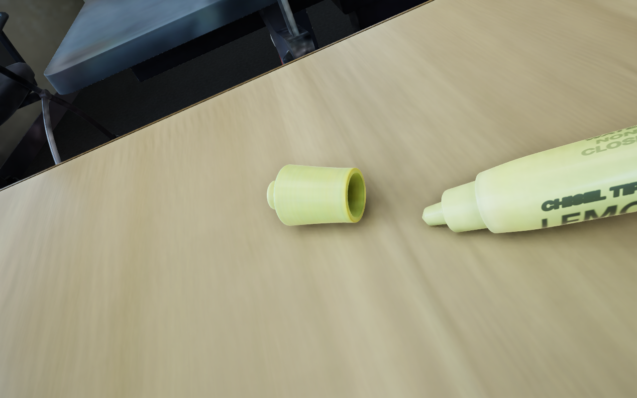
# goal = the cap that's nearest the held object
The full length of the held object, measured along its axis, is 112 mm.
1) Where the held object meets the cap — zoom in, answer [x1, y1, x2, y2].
[300, 110, 570, 380]
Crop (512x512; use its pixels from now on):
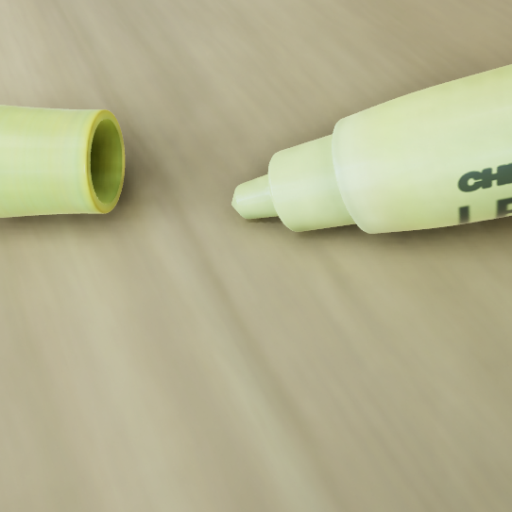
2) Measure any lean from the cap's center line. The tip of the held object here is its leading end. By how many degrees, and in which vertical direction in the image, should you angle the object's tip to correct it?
13° up
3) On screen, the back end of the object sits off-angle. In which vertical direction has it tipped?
Up
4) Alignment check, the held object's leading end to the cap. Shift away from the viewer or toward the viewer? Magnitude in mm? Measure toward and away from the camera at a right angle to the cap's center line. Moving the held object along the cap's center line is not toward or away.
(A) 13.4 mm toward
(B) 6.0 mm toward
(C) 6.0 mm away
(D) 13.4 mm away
B
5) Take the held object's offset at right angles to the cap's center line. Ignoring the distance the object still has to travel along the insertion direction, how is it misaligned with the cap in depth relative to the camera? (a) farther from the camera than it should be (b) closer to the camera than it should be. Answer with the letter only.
a
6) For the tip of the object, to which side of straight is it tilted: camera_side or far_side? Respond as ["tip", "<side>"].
["tip", "far_side"]
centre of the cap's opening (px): [106, 161]
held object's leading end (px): [231, 204]
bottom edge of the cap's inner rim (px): [106, 204]
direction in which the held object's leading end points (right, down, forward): [-0.75, 0.23, 0.62]
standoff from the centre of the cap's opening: 17.4 mm
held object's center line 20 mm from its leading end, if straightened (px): [375, 207]
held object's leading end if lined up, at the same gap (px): [221, 161]
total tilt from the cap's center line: 19°
